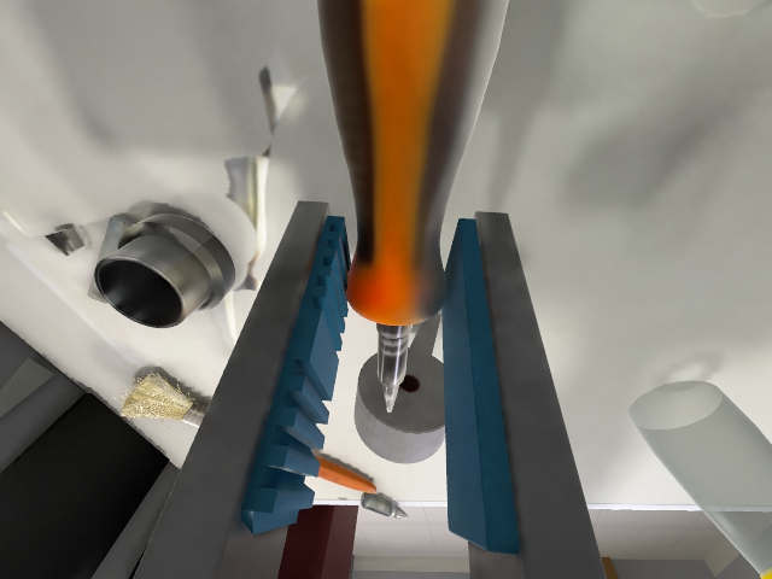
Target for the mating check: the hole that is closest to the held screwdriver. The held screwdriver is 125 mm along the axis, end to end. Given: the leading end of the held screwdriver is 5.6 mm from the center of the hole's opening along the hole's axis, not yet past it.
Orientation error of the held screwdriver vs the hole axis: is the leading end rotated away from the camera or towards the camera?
away

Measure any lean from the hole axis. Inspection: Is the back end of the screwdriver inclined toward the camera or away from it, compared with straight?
The back end is inclined 2° toward the camera.

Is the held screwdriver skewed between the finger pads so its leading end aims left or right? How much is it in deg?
right, 1°

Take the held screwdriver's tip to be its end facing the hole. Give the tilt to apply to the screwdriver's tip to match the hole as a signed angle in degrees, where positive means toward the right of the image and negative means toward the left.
-6°

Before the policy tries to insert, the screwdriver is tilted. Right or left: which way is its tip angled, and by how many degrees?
Right, 6 degrees

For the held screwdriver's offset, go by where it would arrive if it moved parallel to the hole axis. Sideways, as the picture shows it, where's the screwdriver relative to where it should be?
Too far left

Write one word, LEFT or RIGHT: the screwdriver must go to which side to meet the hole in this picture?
RIGHT

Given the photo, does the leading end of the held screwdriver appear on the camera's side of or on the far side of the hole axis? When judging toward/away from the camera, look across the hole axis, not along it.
camera's side

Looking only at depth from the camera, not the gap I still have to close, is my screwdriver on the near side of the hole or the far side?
It's on the near side.

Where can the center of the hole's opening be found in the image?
(409, 383)

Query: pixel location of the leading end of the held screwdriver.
(389, 410)

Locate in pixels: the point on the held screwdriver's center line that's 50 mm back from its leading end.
(396, 276)

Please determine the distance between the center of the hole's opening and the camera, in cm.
11.6 cm

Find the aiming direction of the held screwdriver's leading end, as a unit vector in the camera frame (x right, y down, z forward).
[-0.02, 0.82, 0.56]

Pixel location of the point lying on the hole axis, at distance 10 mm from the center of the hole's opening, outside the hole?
(414, 365)

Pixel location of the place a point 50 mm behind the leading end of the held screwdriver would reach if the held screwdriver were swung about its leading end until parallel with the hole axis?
(420, 277)

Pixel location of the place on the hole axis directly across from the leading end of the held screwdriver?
(412, 373)

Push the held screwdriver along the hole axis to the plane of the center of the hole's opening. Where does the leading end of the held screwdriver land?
(387, 420)
